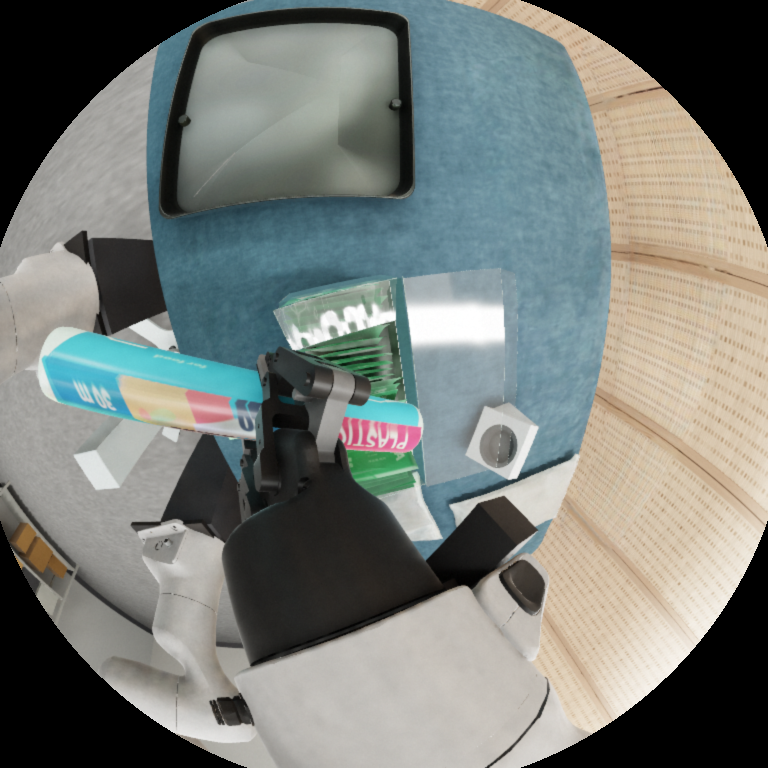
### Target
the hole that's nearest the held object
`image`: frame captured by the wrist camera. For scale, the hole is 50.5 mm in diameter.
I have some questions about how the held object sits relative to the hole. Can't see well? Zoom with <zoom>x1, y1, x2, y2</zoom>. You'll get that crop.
<zoom>300, 320, 540, 560</zoom>
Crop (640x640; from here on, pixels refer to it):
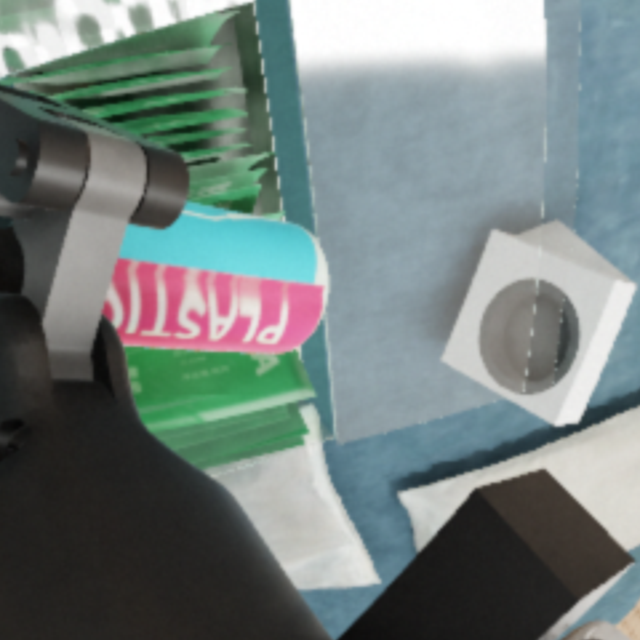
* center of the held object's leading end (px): (284, 288)
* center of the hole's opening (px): (527, 336)
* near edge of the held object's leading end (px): (331, 293)
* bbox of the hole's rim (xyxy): [487, 289, 569, 383]
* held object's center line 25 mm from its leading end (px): (229, 281)
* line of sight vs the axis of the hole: 27°
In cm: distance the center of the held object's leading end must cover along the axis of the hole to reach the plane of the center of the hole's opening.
Unclear from this far: probably 16.5 to 20.7 cm. A closer look would settle it.
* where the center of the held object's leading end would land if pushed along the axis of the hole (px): (528, 318)
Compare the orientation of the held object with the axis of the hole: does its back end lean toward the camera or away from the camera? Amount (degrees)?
0°
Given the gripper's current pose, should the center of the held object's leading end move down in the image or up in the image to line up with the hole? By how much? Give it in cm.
1.0 cm down
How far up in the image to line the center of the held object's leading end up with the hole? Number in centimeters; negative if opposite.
-1.0
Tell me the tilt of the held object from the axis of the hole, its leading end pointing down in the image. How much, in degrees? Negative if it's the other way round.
-1
